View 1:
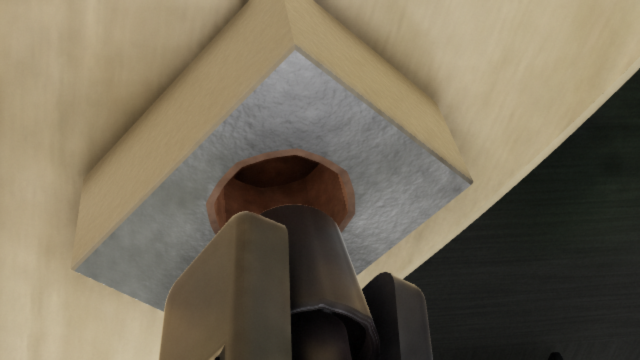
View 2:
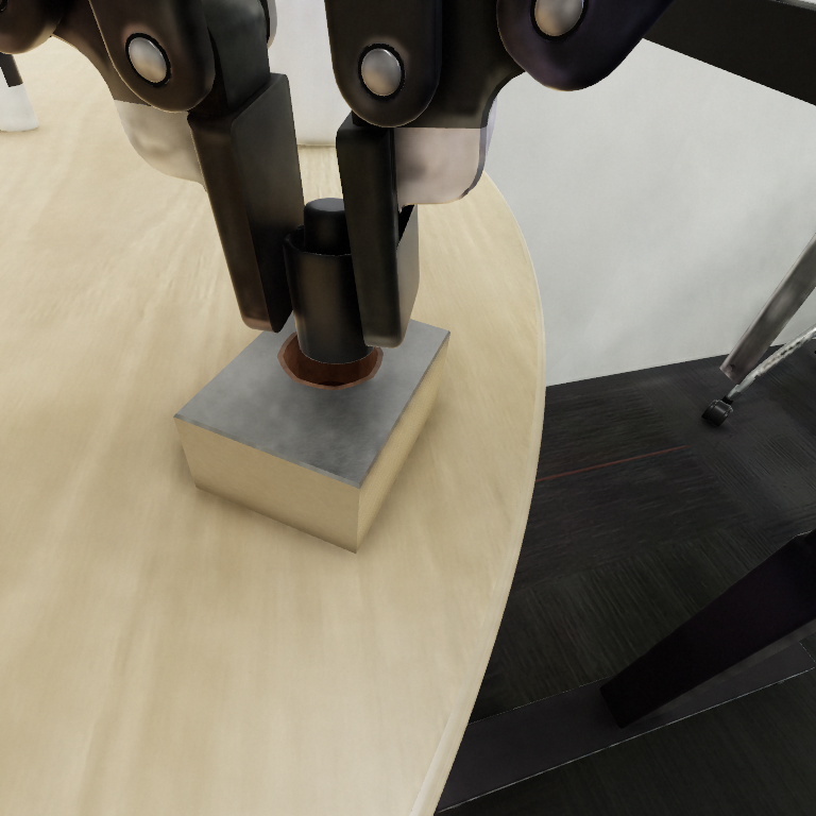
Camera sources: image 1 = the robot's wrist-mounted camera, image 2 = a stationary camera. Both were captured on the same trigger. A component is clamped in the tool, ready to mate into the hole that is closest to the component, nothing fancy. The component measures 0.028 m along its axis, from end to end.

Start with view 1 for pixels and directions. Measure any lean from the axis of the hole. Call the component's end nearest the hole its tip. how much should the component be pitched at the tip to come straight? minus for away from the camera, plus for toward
+7°
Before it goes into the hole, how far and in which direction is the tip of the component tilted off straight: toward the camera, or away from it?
7° away from the camera
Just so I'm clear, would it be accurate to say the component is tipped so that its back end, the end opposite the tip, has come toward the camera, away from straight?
Yes
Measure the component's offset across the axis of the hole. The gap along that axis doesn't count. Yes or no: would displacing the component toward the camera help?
Yes
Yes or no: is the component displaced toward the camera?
No
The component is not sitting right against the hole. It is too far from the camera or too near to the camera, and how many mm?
Too far from the camera, by 3.0 mm.
